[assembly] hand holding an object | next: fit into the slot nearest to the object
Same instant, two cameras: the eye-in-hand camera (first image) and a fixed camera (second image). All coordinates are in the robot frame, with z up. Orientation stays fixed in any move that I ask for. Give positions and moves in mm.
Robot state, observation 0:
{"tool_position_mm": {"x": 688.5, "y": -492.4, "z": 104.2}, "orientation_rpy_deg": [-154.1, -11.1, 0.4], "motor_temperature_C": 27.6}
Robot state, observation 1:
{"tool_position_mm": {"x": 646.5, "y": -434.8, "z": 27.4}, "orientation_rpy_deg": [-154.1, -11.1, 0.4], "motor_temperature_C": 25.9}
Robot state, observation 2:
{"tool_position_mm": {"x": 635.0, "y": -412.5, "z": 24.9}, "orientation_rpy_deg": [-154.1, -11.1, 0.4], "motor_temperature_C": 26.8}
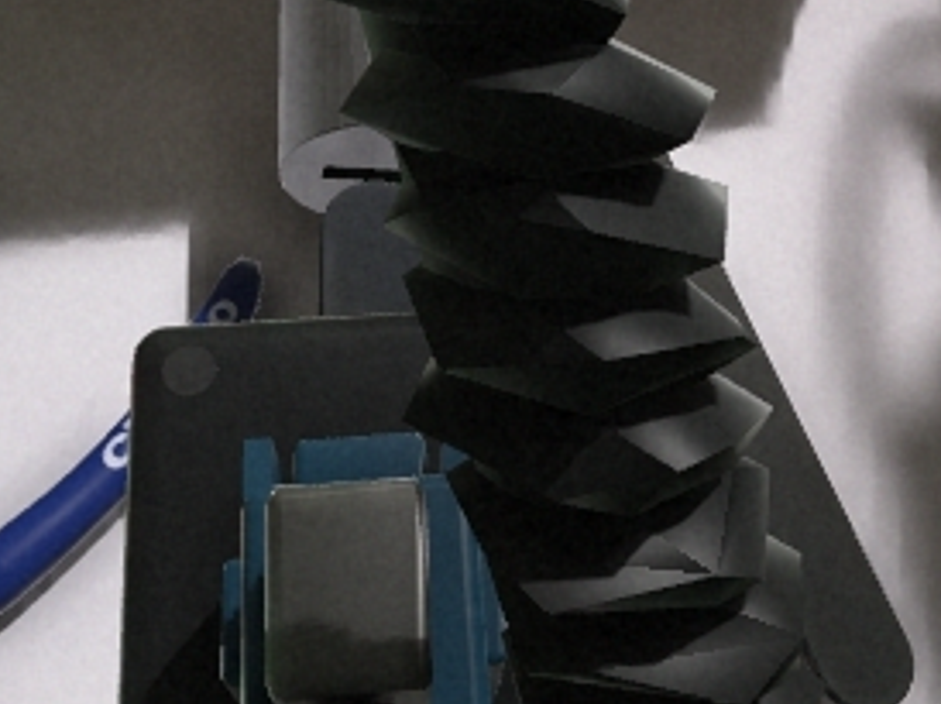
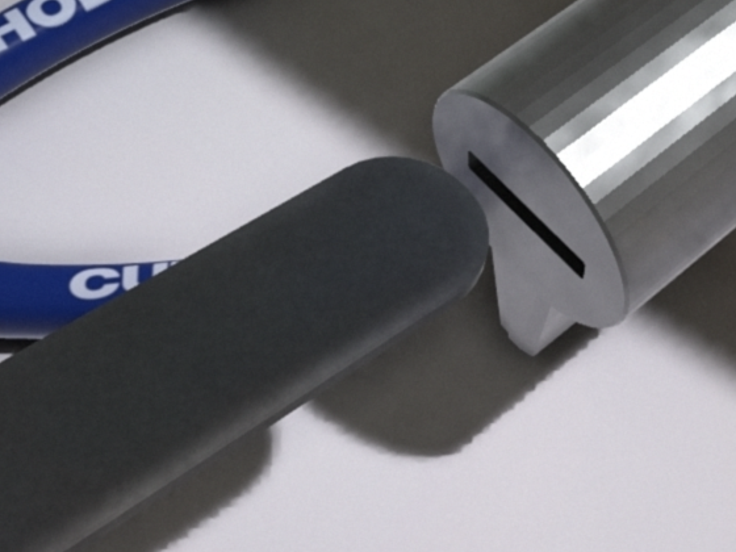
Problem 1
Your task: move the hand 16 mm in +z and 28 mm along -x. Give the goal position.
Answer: {"x": 607.0, "y": -412.5, "z": 40.9}
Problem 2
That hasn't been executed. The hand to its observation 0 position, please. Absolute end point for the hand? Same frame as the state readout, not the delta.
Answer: {"x": 688.5, "y": -492.4, "z": 104.2}
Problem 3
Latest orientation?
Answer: [-154.1, -11.1, 0.4]
